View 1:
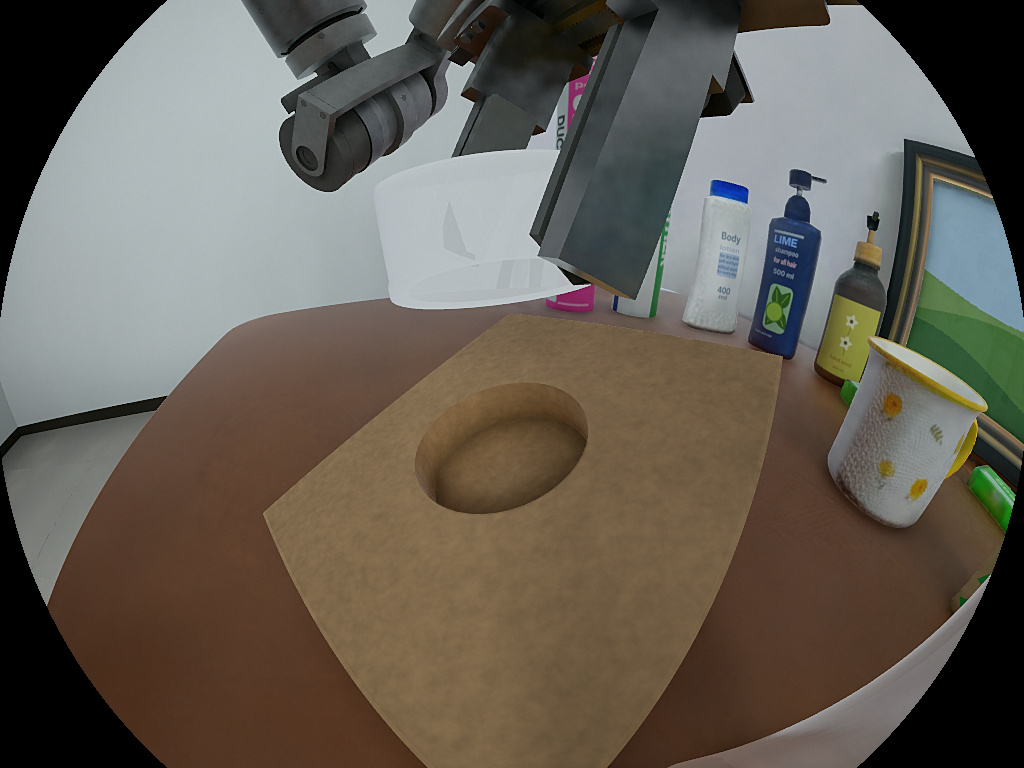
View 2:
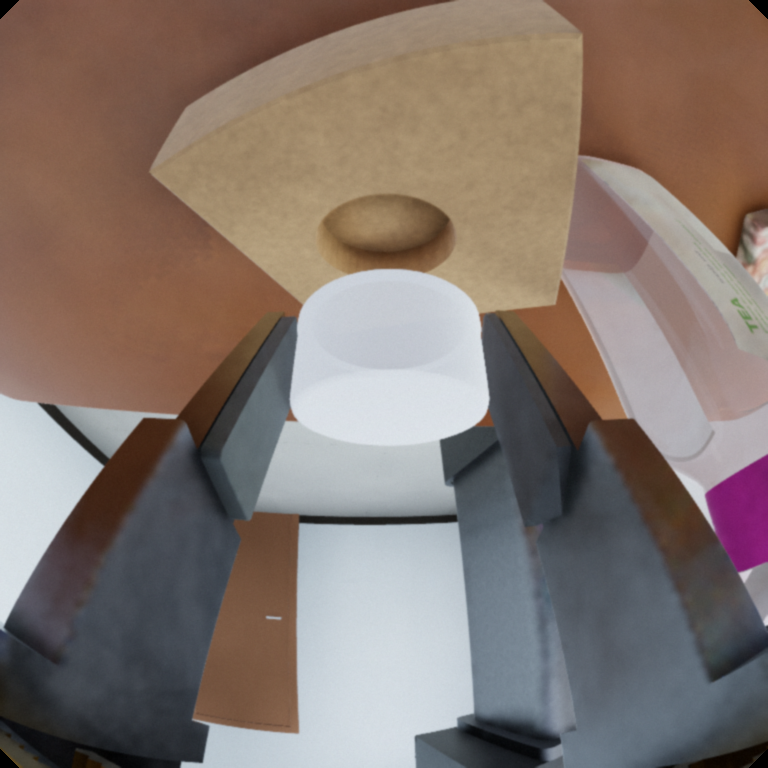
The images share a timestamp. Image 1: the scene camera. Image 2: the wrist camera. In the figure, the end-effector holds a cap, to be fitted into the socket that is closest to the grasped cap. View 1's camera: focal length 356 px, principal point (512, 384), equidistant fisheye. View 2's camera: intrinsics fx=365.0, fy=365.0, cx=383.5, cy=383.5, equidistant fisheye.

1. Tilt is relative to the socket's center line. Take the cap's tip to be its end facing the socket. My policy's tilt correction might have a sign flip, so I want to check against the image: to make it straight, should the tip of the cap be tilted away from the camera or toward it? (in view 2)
The tip should be tilted toward the camera.
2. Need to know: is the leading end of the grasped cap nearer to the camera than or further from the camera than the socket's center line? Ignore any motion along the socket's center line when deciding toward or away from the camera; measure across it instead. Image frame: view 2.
nearer
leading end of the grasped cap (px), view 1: (497, 275)
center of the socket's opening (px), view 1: (497, 437)
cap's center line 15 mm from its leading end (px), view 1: (487, 195)
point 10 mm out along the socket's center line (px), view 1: (483, 404)
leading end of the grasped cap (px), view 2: (389, 332)
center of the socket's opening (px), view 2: (386, 243)
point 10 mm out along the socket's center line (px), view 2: (386, 271)
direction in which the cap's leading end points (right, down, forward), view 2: [0.00, -0.89, 0.45]
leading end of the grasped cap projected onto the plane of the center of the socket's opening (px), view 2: (386, 217)
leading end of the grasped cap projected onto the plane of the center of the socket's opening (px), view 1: (538, 412)
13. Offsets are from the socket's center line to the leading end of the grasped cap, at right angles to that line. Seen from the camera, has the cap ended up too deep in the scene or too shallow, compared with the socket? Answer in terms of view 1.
Too deep
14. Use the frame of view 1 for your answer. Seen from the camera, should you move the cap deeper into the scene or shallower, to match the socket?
Shallower
